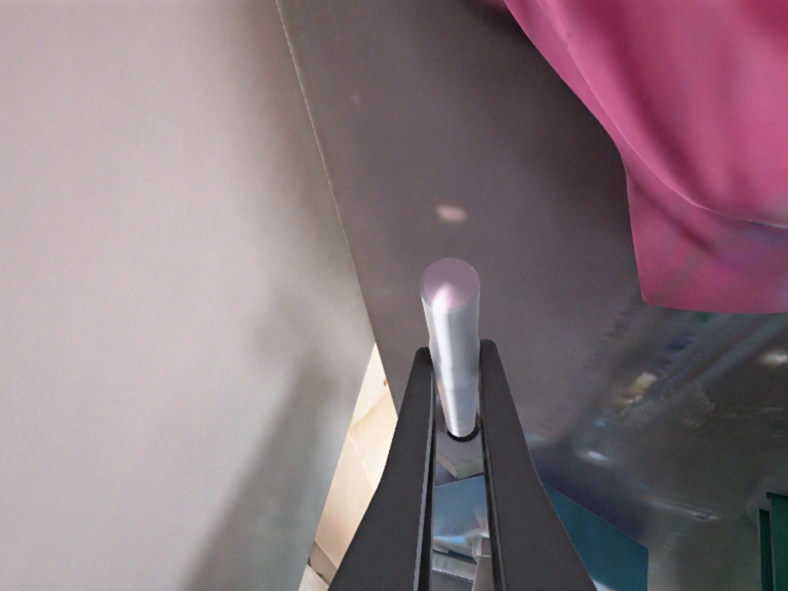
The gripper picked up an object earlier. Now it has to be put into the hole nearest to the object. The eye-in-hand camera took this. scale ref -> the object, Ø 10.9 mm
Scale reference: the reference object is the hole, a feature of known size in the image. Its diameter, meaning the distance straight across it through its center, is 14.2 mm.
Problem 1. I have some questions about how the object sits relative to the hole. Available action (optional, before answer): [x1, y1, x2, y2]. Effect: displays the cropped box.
[390, 350, 500, 460]
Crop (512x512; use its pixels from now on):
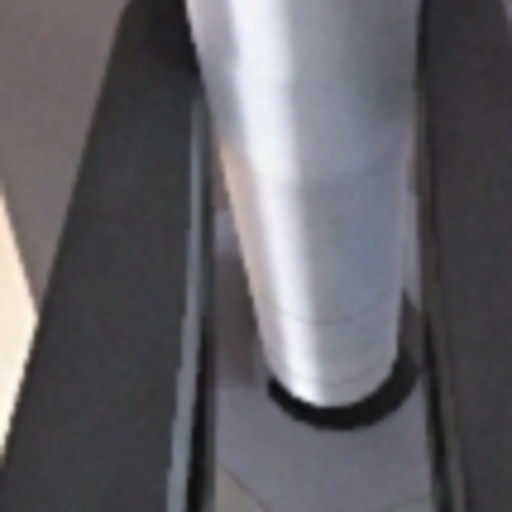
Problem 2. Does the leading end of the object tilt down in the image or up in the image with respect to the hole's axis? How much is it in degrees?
5° up
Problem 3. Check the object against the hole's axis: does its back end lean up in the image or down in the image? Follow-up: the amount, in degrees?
5° down
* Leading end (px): [330, 338]
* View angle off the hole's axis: 14°
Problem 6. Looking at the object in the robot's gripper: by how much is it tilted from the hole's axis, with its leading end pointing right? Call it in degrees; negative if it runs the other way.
-1
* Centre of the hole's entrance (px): [337, 344]
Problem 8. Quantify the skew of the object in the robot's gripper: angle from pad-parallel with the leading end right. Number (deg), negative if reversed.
0
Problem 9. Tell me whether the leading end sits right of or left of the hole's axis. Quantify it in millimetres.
0.5 mm left
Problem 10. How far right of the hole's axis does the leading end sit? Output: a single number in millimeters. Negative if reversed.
-0.5
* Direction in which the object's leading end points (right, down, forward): [0.12, 0.36, 0.92]
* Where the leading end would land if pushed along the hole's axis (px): [331, 345]
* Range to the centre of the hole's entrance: 22.8 cm
